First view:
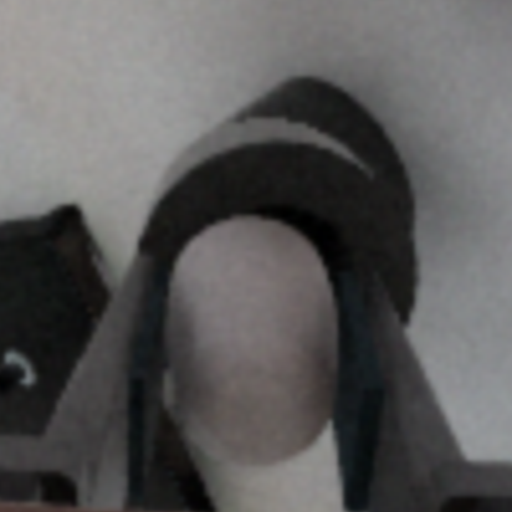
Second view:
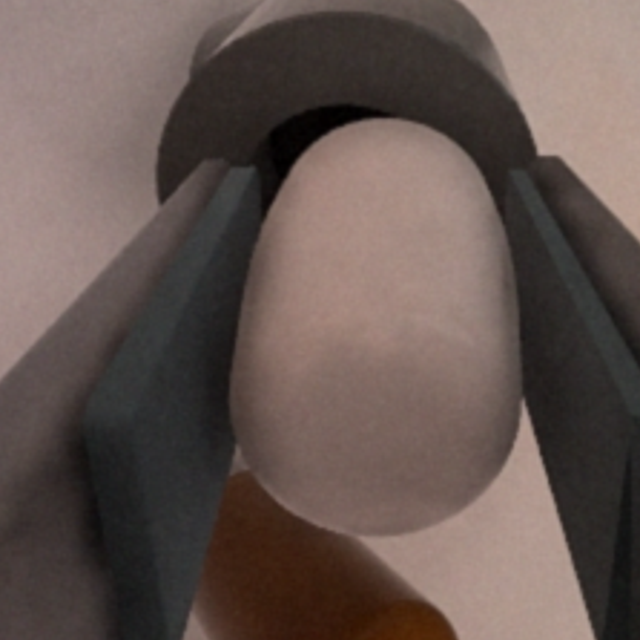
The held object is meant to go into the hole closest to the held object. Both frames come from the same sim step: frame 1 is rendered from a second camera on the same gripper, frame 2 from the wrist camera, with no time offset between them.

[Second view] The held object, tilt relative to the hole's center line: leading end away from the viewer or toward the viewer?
Away

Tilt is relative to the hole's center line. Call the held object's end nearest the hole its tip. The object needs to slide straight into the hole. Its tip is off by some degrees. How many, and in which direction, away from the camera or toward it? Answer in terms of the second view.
7 degrees, away from the camera.
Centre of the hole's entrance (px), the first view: (277, 284)
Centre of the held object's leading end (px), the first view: (249, 289)
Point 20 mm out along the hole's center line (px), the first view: (286, 318)
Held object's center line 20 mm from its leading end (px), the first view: (252, 338)
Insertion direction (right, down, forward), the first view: [0.02, -0.38, 0.93]
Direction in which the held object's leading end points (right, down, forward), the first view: [0.04, -0.49, 0.87]
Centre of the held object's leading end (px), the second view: (385, 221)
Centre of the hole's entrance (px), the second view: (347, 206)
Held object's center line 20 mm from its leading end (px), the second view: (381, 292)
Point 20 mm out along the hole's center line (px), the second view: (332, 287)
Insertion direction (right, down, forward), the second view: [0.04, -0.42, 0.91]
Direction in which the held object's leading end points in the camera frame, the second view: [0.02, -0.30, 0.95]
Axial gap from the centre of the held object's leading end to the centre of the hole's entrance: 4.3 mm
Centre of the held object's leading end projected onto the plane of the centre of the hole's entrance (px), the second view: (386, 206)
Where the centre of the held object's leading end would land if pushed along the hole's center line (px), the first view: (248, 282)

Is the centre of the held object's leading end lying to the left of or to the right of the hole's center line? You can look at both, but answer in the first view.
Left

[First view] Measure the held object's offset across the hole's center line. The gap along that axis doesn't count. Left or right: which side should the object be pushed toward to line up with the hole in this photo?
right

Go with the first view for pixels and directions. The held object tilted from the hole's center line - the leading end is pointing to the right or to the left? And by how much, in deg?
3° right
